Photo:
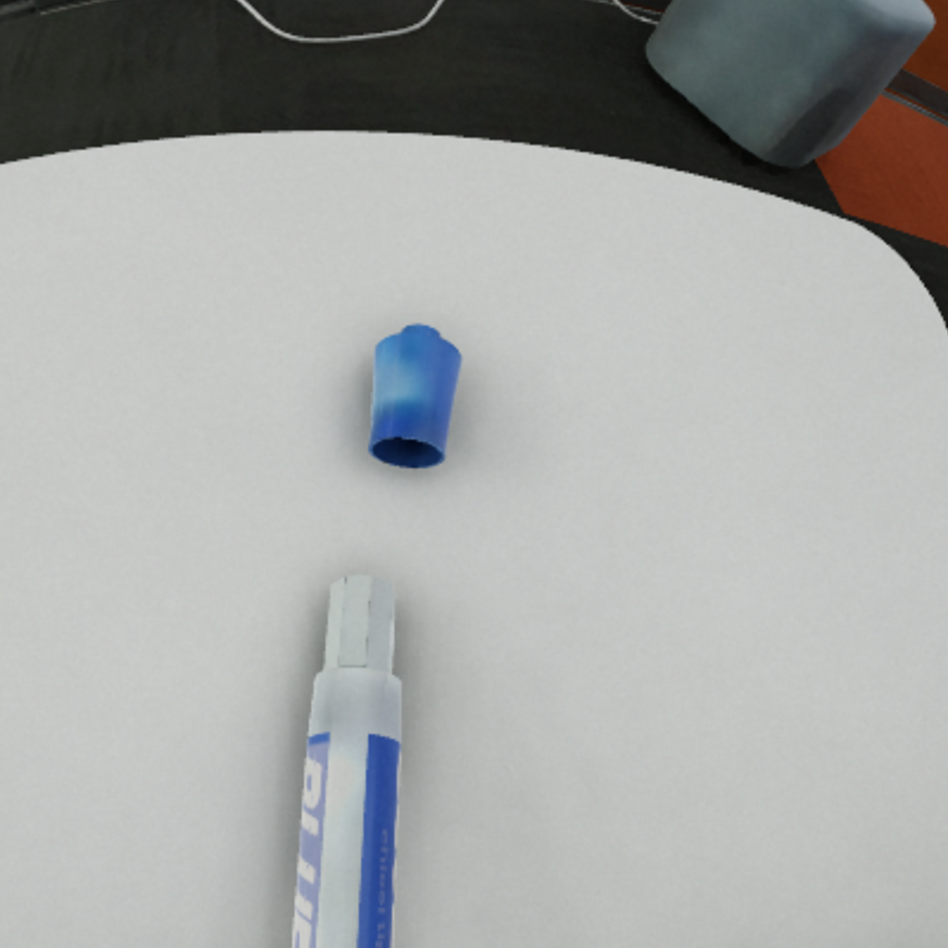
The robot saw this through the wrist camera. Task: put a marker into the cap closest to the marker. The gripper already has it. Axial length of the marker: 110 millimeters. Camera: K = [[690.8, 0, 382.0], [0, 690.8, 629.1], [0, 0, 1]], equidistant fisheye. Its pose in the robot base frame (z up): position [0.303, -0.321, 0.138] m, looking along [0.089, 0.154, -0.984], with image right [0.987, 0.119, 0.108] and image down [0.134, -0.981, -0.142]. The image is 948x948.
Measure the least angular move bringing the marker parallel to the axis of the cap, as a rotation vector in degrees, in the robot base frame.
[14, 0, -2]
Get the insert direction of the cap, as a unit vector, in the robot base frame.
[0.00, 1.00, 0.00]
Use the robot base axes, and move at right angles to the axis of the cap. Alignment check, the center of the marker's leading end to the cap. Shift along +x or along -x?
+x
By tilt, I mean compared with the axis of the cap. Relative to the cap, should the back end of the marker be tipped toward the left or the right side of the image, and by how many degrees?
Toward the left side, 3 degrees
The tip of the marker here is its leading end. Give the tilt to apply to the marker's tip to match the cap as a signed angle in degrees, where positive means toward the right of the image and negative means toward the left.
+3°
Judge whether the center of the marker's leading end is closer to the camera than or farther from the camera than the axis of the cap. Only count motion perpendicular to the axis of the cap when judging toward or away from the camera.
Farther
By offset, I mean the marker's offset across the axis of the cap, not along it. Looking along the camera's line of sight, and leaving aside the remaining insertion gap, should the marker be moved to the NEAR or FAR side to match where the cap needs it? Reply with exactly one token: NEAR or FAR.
NEAR
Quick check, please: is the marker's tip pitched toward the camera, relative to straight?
No
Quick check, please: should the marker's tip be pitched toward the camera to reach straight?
Yes
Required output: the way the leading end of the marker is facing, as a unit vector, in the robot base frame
[-0.04, 0.97, -0.24]
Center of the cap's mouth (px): (406, 453)
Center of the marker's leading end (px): (363, 589)
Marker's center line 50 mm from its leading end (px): (347, 849)
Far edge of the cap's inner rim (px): (404, 466)
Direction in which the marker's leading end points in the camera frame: [0.05, -0.92, 0.38]
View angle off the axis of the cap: 67 degrees
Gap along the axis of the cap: 2.84 cm
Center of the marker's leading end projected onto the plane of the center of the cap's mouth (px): (381, 456)
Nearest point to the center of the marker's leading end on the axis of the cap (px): (390, 589)
